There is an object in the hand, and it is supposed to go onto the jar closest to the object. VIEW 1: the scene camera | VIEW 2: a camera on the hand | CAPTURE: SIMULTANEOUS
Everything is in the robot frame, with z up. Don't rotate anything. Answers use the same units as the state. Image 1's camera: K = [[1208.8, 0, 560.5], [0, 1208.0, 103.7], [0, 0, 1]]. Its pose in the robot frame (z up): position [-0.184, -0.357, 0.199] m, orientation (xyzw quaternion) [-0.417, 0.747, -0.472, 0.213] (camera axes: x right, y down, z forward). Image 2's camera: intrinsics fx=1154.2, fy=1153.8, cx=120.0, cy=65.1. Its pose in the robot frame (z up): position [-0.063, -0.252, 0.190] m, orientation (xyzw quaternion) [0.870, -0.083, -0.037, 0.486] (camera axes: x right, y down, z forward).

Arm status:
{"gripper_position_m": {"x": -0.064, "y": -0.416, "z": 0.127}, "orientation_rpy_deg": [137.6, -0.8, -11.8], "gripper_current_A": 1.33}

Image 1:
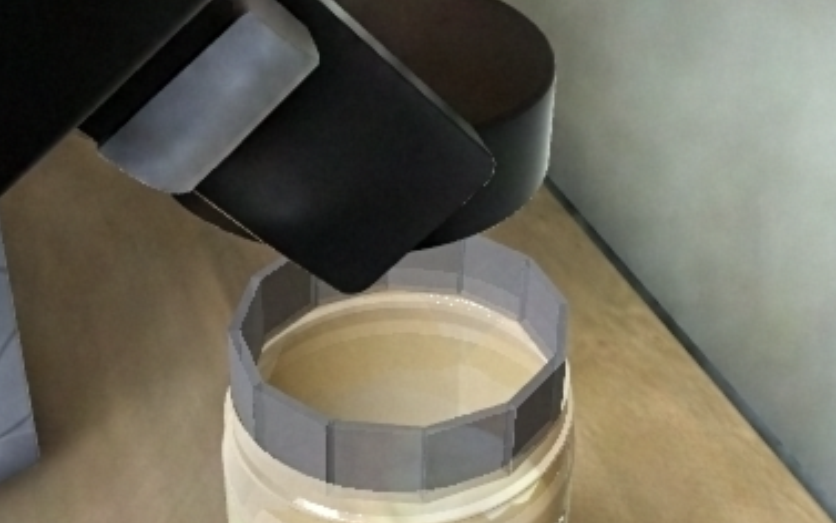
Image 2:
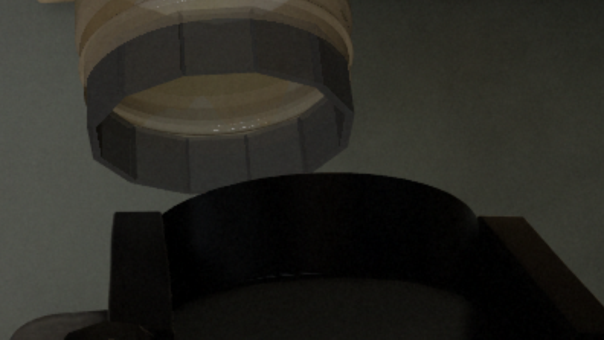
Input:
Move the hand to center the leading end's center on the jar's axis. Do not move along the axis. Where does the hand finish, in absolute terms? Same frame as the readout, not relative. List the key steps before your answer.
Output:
Now at {"x": -0.064, "y": -0.416, "z": 0.127}
Move by {"x": -0.012, "y": -0.001, "z": 0.000}
x: -0.064 - 0.012 = -0.076
y: -0.416 - 0.001 = -0.417
z: 0.127 + 0.000 = 0.127
Final answer: {"x": -0.076, "y": -0.417, "z": 0.127}
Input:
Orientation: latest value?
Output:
[137.6, -0.8, -11.8]
